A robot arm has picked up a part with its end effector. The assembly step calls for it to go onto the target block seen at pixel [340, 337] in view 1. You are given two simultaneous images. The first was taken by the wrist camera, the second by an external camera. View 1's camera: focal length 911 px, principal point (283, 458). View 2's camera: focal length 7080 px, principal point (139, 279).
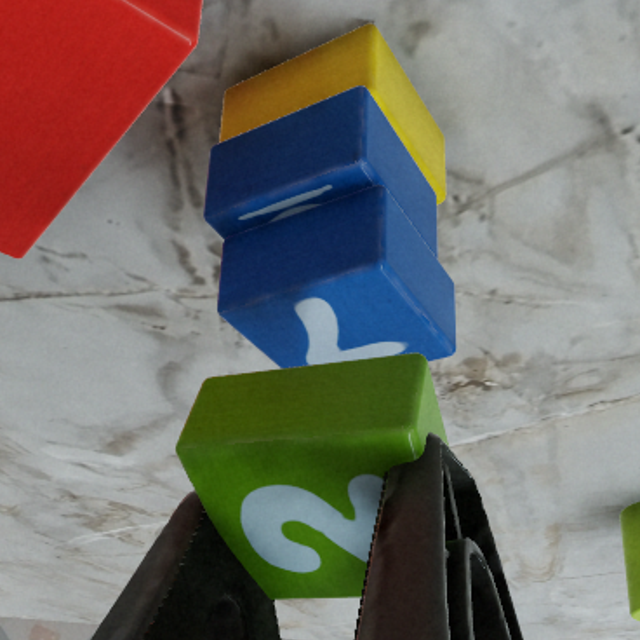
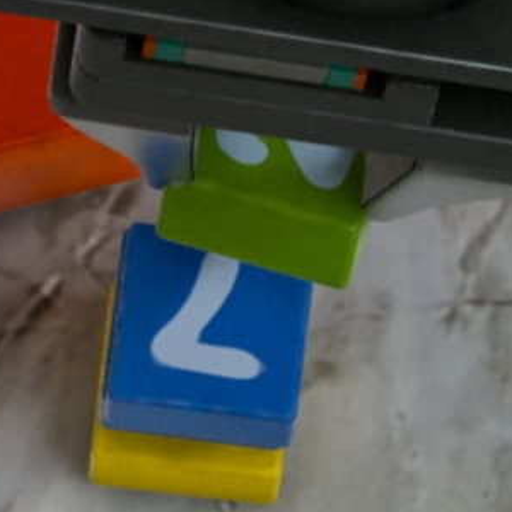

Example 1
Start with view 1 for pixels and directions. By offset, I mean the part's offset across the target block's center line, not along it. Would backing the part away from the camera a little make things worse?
No
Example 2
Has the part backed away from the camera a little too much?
No
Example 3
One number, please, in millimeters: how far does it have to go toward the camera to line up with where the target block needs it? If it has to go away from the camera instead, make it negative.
-12.7 mm
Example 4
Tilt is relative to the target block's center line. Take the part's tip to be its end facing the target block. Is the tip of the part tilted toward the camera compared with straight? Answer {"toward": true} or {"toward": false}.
{"toward": false}
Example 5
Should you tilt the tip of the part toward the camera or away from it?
toward
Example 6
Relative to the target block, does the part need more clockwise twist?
No.
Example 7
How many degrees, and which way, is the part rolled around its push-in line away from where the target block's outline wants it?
11° clockwise.
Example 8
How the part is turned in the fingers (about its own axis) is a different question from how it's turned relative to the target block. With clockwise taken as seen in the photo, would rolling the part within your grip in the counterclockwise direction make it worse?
No
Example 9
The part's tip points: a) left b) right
b
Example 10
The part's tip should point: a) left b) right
a
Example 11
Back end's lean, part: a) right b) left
b
